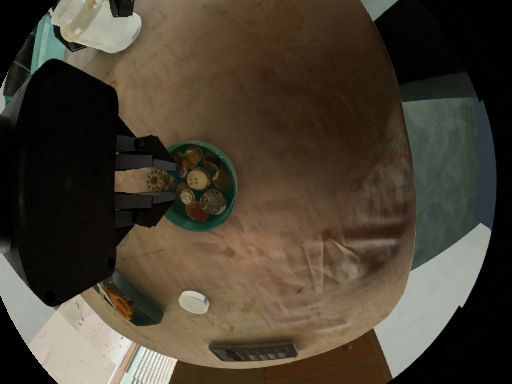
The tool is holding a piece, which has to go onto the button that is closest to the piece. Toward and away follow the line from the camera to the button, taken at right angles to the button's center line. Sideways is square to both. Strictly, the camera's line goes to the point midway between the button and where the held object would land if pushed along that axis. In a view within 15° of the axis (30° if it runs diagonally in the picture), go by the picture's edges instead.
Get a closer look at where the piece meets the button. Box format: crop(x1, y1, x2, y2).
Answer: crop(120, 130, 220, 230)
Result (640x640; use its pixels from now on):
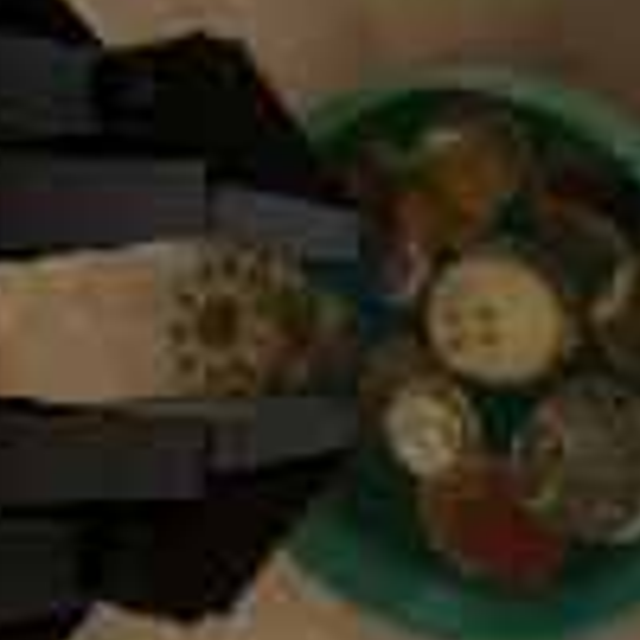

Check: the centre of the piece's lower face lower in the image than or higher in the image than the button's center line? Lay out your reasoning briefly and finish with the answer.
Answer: Leading end at (262, 328), button at (309, 334)
Gap along the axis ≈ 14.1 mm
Pushed straight on, it lands at (306, 303)
Its miss has a component of 27.8 px up in the image
Scale that way ≈ 6.39 px/mm
Offset = 27.8 / 6.39 = 4.4 mm
So: Higher

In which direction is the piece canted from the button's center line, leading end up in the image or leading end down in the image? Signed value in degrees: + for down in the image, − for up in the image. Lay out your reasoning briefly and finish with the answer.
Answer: Leading end at (262, 328)
10 mm back along its center line: (225, 328)
If it were straight, that would be at (227, 347)
The difference has a component of 17.9 px up in the image
At about 7.21 px/mm, that's 17.9 / 7.21 = 2.5 mm
Its back end leans asin(2.5 / 10) = 14° that way, so its leading end points down in the image
So: 14

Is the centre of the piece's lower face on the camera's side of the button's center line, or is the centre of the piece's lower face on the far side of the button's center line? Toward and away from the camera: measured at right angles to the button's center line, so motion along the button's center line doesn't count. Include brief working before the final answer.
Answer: Leading end at (262, 328), button at (309, 334)
Gap along the axis ≈ 14.1 mm
Pushed straight on, it lands at (306, 303)
Its miss has a component of 12.1 px towards the camera
Scale that way ≈ 5.33 px/mm
Offset = 12.1 / 5.33 = 2.3 mm
So: Camera's side

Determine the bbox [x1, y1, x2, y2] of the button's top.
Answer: [261, 278, 358, 387]

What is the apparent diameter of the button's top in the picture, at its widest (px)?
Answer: 113

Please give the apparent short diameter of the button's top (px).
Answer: 94

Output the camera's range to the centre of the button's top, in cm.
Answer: 19.6 cm

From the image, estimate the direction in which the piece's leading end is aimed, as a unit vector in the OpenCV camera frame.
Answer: [0.05, -0.05, 1.00]
